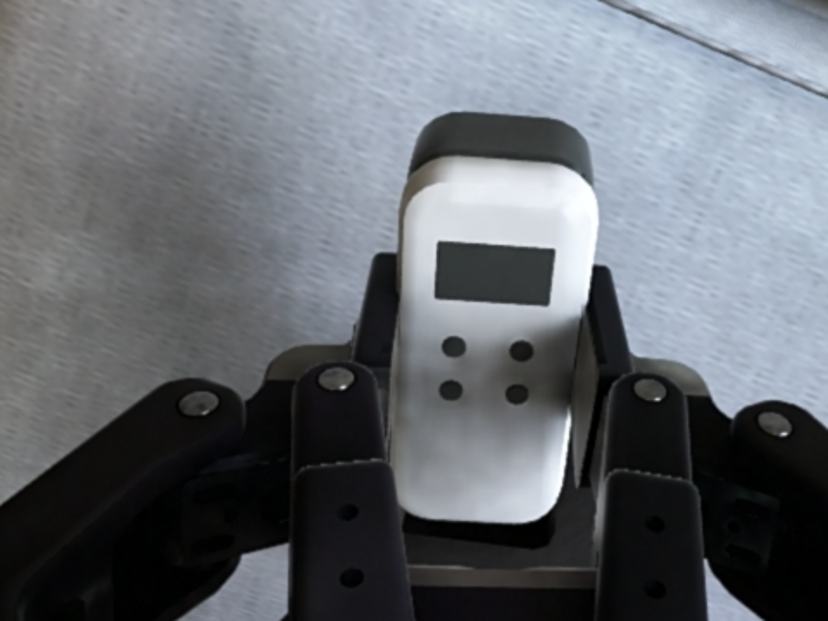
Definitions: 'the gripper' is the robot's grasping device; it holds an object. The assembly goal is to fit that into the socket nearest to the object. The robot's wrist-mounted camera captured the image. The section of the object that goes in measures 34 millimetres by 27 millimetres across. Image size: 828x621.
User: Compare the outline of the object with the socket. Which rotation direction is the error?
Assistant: Counterclockwise
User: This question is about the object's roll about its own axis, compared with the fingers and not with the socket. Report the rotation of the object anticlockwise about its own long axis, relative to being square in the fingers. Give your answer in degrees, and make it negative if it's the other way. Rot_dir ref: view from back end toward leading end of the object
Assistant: -2.6
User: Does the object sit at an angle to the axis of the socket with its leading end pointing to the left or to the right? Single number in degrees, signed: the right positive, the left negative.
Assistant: 0.4
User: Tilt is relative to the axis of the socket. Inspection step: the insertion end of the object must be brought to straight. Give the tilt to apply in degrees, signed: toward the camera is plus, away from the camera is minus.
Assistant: -4.8°
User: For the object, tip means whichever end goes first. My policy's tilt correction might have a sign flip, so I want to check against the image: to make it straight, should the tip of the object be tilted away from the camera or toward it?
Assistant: The tip should be tilted away from the camera.
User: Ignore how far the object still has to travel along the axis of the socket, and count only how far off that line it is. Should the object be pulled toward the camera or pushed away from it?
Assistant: pushed
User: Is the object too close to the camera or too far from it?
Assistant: Too close
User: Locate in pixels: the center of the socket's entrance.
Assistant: (478, 480)
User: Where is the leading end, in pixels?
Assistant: (476, 473)
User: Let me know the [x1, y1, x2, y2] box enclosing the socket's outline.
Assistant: [382, 417, 562, 552]
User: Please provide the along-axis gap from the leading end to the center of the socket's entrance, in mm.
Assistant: 6.3 mm
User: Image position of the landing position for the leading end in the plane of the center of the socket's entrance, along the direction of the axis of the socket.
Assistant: (474, 493)
